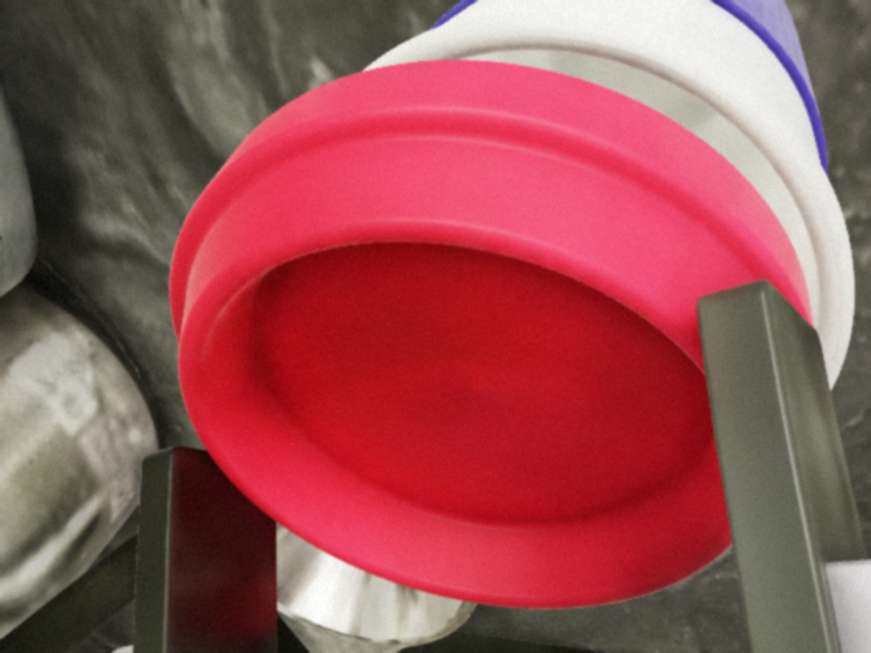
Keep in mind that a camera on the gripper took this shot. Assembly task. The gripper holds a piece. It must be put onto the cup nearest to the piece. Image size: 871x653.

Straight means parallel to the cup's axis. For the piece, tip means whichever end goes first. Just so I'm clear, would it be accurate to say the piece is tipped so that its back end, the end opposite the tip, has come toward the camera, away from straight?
No
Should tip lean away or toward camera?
away
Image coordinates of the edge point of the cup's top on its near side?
[660, 44]
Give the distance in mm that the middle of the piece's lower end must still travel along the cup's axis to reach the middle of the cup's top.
8.7 mm
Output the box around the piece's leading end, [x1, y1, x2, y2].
[202, 58, 810, 513]
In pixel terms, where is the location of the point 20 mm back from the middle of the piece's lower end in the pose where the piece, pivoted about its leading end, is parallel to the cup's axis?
[448, 418]
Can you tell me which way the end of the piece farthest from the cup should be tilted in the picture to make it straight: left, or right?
Left
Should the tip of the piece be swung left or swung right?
It should be swung right.
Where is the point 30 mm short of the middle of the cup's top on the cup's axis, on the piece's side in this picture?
[489, 435]
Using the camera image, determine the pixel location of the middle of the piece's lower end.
[487, 335]
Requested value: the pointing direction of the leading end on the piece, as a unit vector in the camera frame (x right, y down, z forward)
[0.23, -0.69, 0.69]
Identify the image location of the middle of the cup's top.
[539, 312]
